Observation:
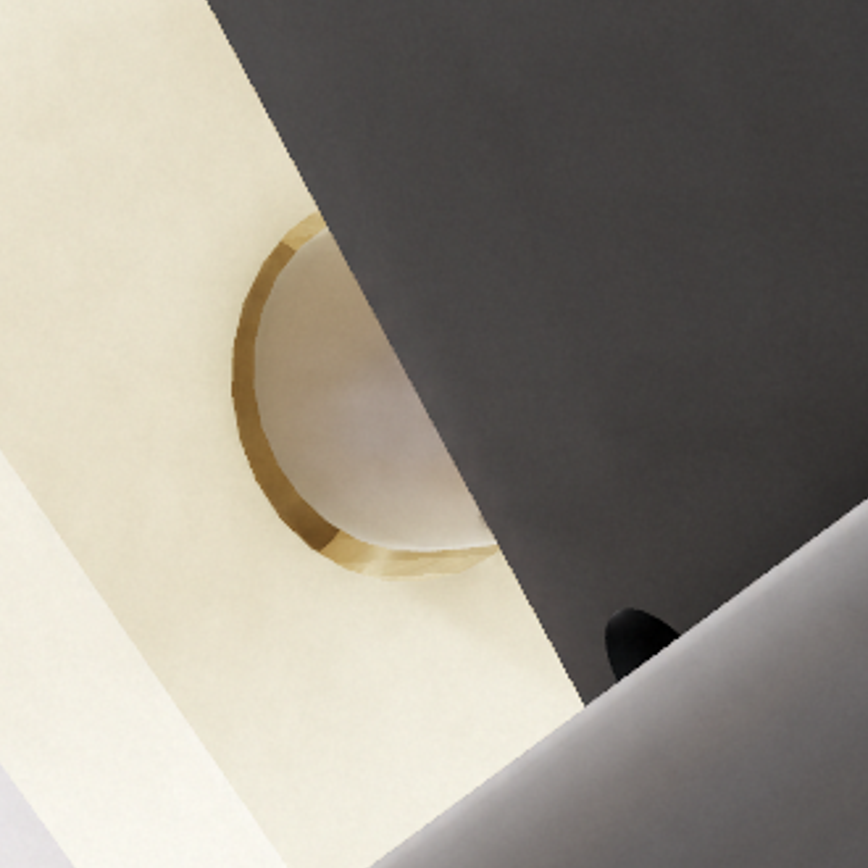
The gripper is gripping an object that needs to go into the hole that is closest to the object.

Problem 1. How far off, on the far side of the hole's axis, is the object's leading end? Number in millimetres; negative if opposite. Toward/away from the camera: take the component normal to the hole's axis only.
-1.8
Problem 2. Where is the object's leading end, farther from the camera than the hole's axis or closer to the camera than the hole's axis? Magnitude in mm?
closer, 1.8 mm
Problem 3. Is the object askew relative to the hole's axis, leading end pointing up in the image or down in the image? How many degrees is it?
down, 3°
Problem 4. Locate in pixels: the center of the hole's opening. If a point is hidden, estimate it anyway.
(408, 383)
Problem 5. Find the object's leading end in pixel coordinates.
(399, 381)
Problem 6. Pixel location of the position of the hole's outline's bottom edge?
(432, 580)
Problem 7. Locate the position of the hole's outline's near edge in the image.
(232, 405)
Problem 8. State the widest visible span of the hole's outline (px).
394 px
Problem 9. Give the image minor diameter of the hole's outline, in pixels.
335 px
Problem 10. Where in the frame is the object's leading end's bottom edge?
(425, 551)
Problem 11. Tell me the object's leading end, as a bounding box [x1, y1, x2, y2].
[244, 211, 543, 552]
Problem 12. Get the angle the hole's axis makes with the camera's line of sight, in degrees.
33°
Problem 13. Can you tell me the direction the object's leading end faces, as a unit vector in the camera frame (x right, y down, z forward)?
[-0.67, 0.14, 0.73]
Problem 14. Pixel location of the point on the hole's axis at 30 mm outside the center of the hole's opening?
(643, 354)
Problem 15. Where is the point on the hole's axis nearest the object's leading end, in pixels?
(419, 382)
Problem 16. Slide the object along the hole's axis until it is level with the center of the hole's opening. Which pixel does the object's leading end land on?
(388, 382)
